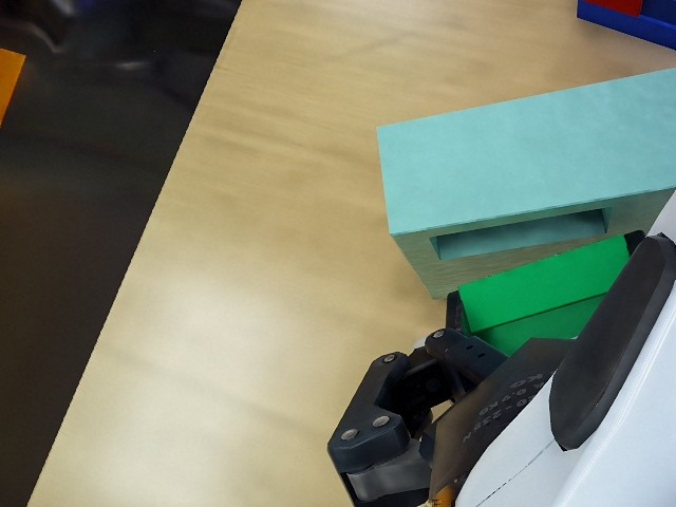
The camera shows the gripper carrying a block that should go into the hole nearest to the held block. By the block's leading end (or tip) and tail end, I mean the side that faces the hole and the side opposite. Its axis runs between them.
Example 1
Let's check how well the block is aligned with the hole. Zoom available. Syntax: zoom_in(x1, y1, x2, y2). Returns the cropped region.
zoom_in(306, 137, 676, 507)
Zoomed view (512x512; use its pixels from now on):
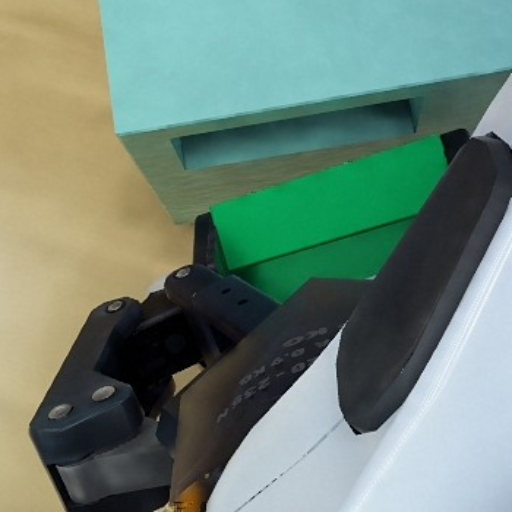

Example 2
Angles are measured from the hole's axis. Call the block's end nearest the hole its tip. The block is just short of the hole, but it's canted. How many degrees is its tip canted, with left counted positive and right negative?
+7°

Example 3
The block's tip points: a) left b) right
a

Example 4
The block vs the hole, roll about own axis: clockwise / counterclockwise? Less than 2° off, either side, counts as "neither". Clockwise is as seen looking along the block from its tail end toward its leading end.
counterclockwise

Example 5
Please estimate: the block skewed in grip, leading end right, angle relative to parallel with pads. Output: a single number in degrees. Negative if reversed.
1

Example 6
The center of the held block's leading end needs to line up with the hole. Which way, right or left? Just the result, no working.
left

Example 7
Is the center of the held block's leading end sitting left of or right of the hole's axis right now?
right

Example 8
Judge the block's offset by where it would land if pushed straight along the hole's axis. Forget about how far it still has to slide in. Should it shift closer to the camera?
Yes

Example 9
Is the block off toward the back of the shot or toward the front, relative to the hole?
Toward the back

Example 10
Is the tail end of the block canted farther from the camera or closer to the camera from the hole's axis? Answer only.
closer

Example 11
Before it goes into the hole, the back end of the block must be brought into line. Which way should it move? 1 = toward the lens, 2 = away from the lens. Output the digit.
2

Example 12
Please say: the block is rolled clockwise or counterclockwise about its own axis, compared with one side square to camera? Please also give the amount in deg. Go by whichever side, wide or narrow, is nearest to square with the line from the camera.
4° counterclockwise

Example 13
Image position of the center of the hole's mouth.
(296, 135)

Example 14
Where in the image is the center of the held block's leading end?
(328, 185)

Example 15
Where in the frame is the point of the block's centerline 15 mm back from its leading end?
(344, 235)

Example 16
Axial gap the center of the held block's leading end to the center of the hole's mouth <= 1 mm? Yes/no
no

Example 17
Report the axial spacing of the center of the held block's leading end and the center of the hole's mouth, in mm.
13.4

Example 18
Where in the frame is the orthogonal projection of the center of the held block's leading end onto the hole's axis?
(304, 182)

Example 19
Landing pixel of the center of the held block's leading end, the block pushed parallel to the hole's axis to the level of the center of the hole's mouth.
(320, 139)
